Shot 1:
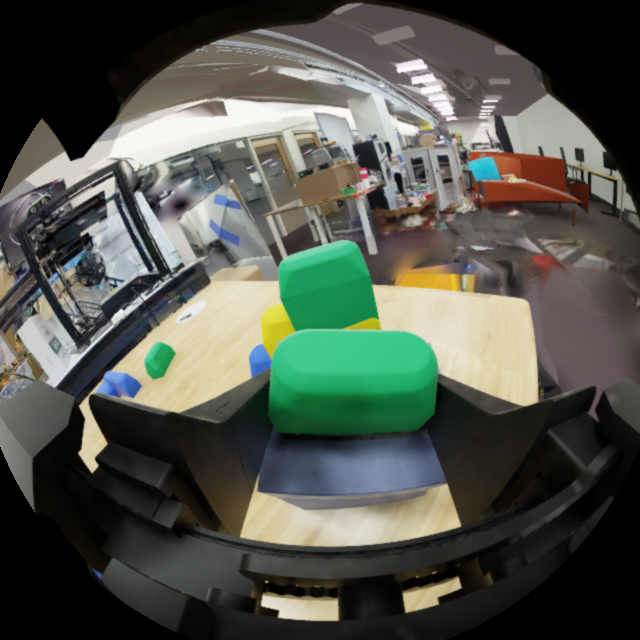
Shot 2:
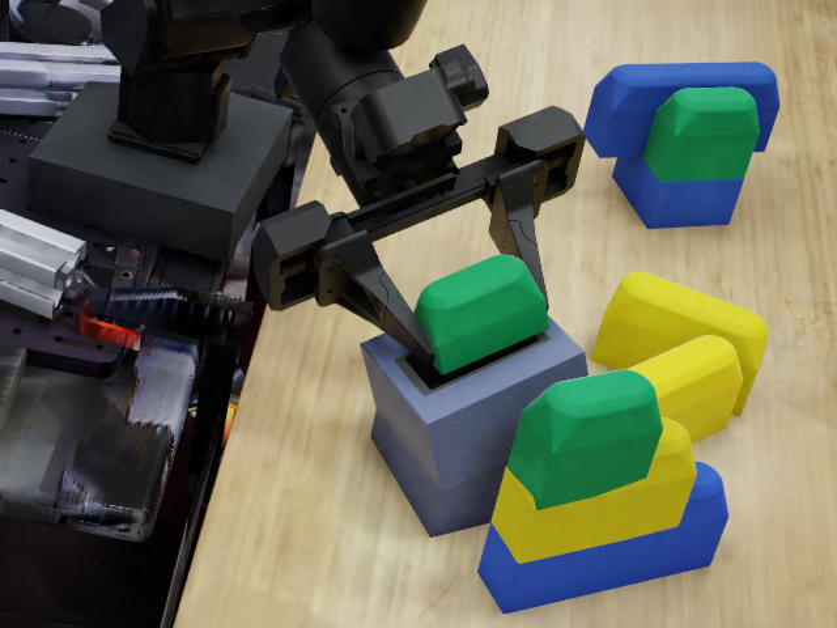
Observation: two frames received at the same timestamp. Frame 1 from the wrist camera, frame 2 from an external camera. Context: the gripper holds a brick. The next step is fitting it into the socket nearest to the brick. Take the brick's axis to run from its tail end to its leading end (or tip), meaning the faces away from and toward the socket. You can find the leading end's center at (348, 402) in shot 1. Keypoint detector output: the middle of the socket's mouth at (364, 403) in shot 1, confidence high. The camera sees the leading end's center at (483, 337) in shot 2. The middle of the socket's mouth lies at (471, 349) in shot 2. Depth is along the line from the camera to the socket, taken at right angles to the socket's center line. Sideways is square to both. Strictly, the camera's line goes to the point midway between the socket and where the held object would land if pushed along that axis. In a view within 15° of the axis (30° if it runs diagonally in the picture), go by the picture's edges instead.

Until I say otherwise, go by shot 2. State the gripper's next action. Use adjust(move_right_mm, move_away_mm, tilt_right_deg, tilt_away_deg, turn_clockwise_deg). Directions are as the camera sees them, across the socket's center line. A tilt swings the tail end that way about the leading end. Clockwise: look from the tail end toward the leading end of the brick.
adjust(-7.3, -3.8, 0, -1, -1)

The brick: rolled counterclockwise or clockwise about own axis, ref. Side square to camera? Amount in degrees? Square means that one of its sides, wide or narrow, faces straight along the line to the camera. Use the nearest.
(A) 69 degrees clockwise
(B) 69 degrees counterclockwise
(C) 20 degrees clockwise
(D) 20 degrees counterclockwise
D
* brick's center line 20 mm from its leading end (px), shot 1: (353, 381)
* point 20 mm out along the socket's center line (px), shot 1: (372, 382)
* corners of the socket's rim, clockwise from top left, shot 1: (298, 374), (419, 373), (432, 428), (294, 434)
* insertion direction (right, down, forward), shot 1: [-0.01, 0.71, 0.70]
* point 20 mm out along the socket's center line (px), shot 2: (465, 319)
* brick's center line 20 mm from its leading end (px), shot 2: (477, 306)
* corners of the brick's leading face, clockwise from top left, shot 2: (416, 345), (522, 299), (550, 328), (442, 375)
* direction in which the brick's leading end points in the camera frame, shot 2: [0.18, 0.80, 0.58]
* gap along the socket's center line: 4 mm
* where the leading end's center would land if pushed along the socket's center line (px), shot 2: (484, 342)
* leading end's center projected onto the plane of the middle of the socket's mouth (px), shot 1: (347, 405)

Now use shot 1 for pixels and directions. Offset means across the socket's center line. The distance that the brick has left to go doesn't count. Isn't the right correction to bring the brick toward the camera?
No
